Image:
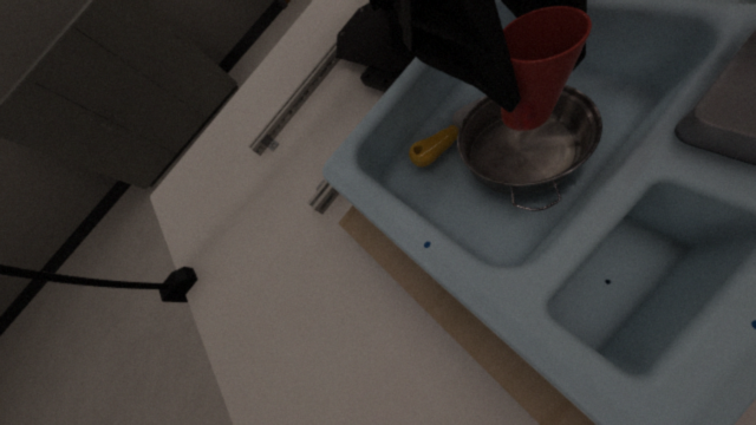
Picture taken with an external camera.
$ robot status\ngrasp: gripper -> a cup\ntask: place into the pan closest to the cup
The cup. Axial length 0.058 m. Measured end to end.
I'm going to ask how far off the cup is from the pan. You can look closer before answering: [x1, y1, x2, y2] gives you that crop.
[440, 0, 680, 240]
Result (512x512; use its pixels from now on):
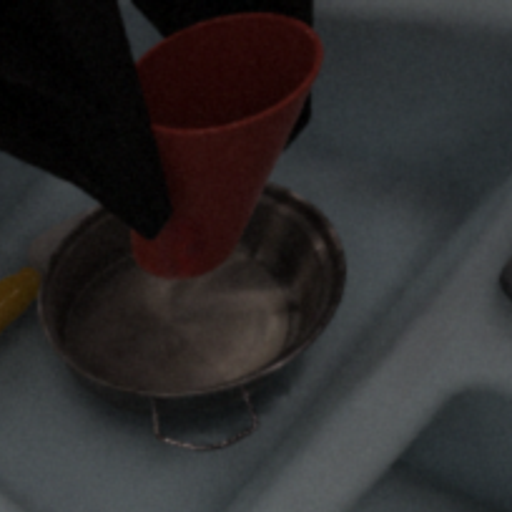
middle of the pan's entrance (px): (174, 279)
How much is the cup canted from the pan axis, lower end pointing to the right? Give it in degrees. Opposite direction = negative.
-1.3
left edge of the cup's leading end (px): (132, 246)
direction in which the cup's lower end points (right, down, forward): [0.37, 0.40, 0.84]
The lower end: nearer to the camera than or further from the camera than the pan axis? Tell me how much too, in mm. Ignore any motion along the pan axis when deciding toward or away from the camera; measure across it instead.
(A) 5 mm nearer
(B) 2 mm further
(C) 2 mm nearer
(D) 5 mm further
C
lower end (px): (182, 244)
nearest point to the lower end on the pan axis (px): (180, 240)
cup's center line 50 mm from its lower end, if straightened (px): (203, 111)
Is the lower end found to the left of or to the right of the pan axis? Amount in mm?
right, 1 mm
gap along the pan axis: 21 mm
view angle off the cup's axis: 43.3°
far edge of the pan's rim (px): (189, 179)
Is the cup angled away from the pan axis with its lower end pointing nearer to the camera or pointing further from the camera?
nearer
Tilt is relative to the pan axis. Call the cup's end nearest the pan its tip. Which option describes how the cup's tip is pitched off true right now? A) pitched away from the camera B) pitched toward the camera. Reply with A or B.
B
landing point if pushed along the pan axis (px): (176, 282)
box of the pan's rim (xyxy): [43, 178, 336, 392]
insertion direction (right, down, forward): [0.40, 0.35, 0.84]
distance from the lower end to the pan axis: 2 mm
